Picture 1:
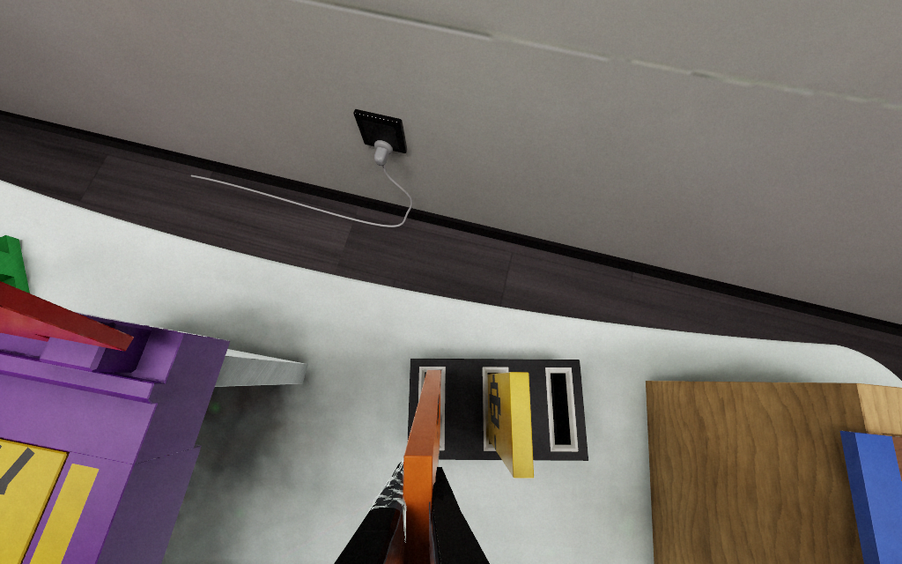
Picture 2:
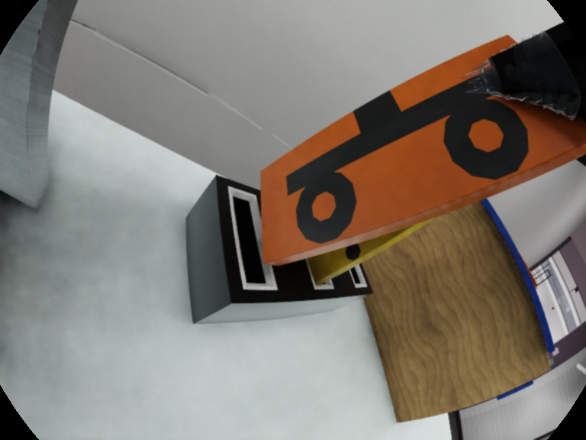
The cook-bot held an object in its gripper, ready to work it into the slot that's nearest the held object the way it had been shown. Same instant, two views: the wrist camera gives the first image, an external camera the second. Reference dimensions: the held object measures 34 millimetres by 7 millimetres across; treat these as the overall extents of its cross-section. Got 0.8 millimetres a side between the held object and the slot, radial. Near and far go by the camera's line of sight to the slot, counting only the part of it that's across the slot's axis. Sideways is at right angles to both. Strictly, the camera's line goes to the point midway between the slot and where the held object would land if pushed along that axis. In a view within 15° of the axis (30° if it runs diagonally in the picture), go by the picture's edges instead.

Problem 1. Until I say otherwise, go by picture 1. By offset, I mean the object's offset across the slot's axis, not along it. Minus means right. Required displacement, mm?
1.5 mm
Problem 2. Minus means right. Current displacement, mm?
-1.5 mm
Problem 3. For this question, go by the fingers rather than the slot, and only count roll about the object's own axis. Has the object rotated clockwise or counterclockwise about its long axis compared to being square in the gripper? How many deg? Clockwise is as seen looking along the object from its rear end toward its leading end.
clockwise, 1°
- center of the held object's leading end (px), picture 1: (433,404)
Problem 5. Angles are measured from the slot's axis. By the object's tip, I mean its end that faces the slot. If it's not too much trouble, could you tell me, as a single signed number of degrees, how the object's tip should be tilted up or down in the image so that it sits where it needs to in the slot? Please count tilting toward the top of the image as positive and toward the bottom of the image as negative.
-14°
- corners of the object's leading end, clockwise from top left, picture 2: (259,171), (273,177), (279,266), (262,264)
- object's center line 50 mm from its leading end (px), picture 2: (410,147)
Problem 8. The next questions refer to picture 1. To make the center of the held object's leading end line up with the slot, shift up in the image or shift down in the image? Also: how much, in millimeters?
down, 2.2 mm
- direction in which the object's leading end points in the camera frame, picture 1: [-0.01, 0.03, 1.00]
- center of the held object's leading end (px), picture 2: (268,215)
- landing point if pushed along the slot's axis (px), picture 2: (252,230)
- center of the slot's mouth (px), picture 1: (431,407)
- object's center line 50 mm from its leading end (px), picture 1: (427,449)
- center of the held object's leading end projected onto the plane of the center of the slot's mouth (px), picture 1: (434,402)
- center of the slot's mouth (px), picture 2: (250,234)
